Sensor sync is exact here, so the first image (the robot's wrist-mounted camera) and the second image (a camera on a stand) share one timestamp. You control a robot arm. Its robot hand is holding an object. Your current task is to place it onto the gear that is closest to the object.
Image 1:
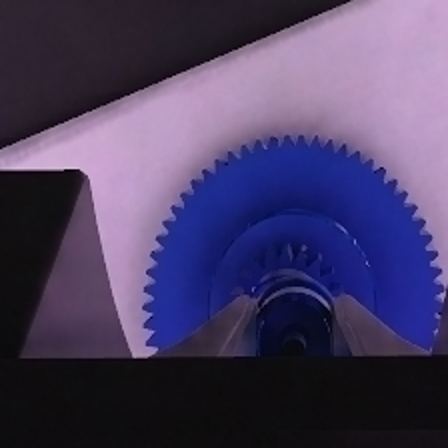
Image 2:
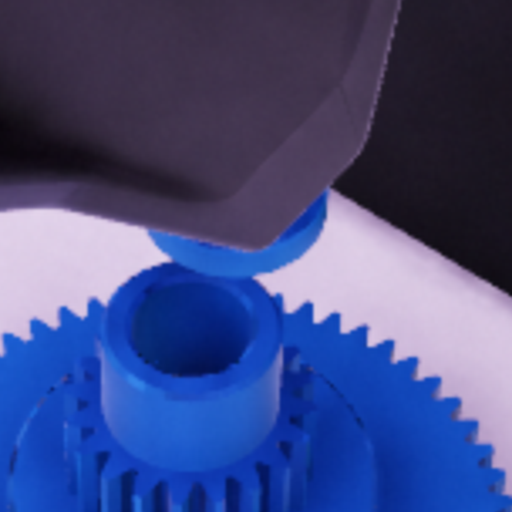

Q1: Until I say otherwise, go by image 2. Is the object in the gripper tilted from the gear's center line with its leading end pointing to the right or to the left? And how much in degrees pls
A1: 0°
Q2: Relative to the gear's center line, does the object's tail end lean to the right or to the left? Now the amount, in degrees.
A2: 0°
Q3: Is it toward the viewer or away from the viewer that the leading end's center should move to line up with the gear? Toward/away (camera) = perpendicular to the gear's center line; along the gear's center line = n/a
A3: Away
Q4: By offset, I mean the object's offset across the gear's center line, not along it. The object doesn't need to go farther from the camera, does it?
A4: Yes, it does.
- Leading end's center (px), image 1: [295, 326]
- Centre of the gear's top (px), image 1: [284, 325]
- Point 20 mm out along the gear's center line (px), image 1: [278, 347]
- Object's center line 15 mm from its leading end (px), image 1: [294, 344]
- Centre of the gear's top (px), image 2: [192, 324]
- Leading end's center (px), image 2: [233, 209]
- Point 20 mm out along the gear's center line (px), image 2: [194, 160]
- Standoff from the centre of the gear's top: 15.8 mm
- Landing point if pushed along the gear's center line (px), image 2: [229, 336]
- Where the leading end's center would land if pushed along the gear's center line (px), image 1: [298, 311]
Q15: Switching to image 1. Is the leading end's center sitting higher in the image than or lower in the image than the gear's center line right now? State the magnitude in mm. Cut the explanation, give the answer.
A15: 2.1 mm higher
